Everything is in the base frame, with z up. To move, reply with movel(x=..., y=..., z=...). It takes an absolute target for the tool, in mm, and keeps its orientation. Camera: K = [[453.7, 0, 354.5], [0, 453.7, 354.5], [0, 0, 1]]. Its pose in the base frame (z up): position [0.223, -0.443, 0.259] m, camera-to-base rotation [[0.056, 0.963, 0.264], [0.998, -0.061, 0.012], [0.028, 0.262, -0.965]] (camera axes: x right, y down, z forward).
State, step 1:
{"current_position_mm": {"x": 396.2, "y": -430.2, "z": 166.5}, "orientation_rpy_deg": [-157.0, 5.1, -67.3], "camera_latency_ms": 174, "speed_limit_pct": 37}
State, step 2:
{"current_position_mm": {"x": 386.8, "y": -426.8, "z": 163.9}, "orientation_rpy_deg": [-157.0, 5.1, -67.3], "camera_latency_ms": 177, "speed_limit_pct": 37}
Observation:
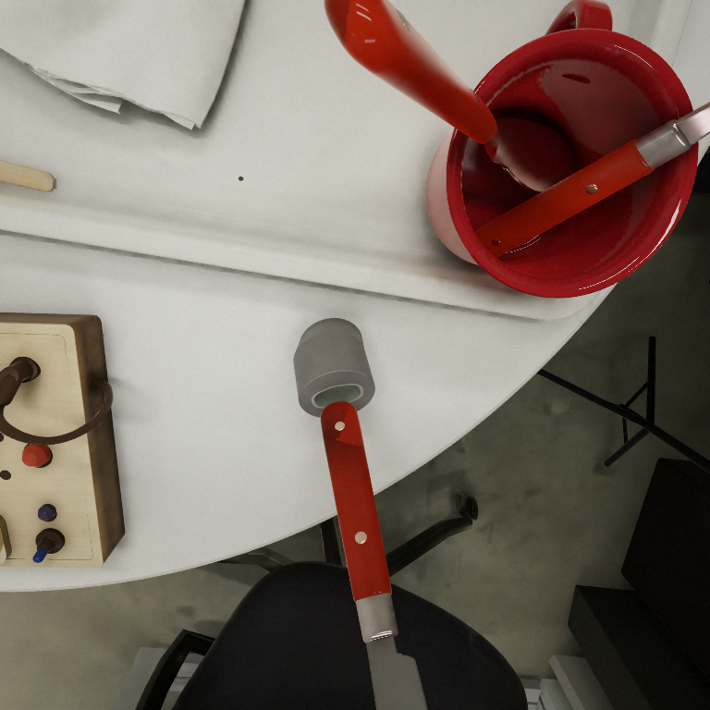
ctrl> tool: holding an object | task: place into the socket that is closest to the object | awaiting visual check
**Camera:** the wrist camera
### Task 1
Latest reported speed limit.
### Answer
37%
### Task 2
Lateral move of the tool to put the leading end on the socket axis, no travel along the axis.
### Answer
movel(x=387.0, y=-425.5, z=163.5)
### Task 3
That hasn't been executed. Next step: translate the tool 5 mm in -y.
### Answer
movel(x=386.8, y=-431.8, z=163.9)
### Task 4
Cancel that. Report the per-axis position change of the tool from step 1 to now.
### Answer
{"x": -9.4, "y": 3.4, "z": -2.6}
